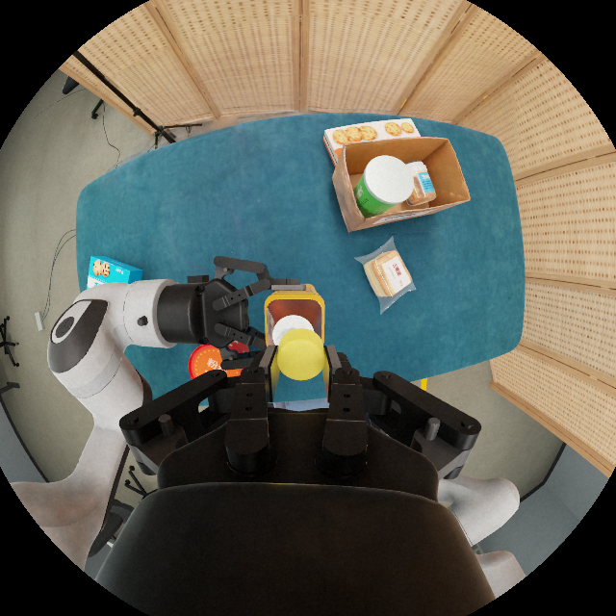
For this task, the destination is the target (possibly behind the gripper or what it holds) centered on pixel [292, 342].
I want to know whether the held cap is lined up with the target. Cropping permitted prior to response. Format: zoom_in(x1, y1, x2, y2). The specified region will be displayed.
zoom_in(250, 290, 350, 390)
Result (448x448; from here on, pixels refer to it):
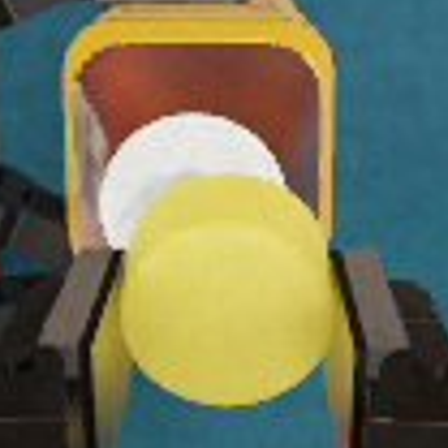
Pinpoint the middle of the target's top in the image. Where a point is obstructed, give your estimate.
[190, 237]
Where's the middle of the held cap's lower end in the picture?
[227, 263]
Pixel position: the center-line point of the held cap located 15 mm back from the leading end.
[227, 314]
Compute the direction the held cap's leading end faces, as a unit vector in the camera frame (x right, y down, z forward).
[-0.03, -0.32, 0.95]
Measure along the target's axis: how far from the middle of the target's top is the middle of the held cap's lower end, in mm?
6.3 mm
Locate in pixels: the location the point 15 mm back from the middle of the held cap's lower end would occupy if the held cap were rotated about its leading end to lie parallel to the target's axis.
[227, 299]
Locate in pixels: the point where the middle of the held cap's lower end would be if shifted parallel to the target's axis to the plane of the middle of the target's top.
[227, 250]
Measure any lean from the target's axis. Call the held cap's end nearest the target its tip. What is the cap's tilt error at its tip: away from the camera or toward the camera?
The tip is off by 9° toward the camera.
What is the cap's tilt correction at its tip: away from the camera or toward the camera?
The tip needs 9° away from the camera.
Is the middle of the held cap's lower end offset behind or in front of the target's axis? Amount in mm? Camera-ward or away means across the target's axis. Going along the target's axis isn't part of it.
behind, 2.0 mm
